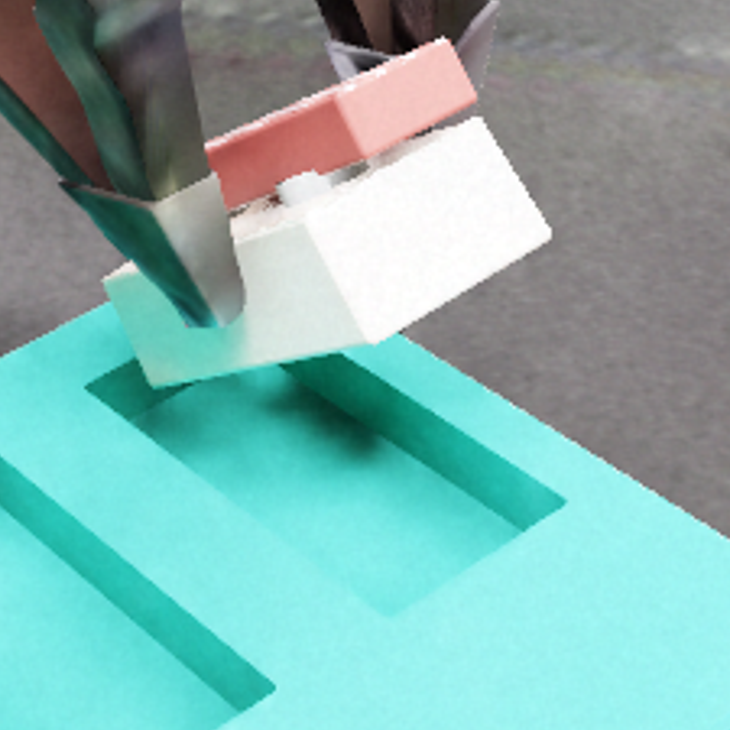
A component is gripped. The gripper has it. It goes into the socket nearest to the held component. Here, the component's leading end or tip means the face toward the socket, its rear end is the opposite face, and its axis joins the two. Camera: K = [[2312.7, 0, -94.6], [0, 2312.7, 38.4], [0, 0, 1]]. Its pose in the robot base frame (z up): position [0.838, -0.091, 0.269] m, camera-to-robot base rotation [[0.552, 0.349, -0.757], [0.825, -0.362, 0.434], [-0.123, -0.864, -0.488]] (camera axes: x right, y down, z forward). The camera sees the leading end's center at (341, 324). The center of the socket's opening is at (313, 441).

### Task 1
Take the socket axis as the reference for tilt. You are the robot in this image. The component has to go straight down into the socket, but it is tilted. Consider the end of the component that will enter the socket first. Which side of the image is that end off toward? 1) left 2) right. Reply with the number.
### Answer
2

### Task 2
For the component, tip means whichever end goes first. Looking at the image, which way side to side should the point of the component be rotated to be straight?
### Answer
Left

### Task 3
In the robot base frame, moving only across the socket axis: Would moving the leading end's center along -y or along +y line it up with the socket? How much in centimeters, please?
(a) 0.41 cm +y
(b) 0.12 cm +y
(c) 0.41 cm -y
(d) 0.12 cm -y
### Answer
c
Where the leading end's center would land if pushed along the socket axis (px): (346, 439)
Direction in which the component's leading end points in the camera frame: [0.44, 0.89, -0.08]

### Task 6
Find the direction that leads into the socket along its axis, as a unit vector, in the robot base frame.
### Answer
[0.00, 0.00, -1.00]
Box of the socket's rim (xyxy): [80, 293, 571, 619]
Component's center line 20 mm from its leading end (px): (283, 209)
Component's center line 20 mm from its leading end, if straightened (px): (337, 218)

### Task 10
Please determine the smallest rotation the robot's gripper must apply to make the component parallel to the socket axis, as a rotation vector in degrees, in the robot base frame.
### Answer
[0, 38, 0]

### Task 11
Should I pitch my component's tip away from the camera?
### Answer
Yes.

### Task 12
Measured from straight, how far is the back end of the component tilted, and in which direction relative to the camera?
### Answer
30.0°, away from the camera
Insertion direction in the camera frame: [0.12, 0.86, 0.49]
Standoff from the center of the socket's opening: 2.29 cm
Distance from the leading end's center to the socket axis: 0.52 cm
